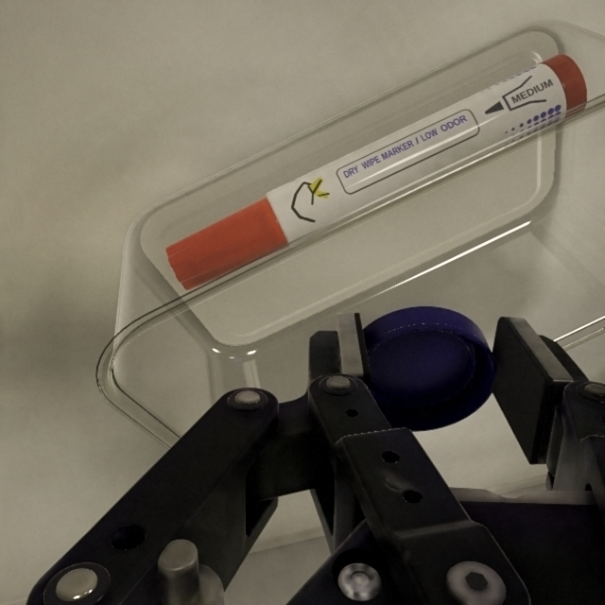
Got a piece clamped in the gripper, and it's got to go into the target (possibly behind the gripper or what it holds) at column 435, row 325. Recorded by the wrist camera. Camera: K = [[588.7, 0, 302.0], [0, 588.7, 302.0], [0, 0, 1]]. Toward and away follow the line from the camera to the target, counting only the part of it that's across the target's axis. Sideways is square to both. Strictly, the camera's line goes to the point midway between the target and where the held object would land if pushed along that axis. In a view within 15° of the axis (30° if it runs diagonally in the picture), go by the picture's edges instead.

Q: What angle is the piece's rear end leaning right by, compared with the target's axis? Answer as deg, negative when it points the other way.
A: -11
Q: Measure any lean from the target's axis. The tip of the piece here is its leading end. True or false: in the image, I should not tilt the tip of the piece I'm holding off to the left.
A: False
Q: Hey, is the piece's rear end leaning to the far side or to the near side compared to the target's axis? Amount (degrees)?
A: Near side, 17°
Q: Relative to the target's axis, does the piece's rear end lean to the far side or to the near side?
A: Near side
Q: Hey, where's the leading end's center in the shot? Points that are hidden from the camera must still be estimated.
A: [416, 359]
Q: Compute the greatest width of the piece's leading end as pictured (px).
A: 142 px
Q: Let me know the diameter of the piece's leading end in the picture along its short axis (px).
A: 100 px
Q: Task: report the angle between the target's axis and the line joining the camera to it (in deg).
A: 59°
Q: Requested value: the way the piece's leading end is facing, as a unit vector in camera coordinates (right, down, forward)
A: [0.00, -0.62, 0.78]
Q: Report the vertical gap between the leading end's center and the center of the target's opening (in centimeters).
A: 0.76 cm
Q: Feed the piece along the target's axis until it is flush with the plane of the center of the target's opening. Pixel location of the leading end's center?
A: [405, 340]
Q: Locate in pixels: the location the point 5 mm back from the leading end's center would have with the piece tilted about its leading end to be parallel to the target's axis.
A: [423, 373]
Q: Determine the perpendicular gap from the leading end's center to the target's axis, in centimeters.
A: 0.98 cm
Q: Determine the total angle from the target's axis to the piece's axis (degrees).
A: 21°
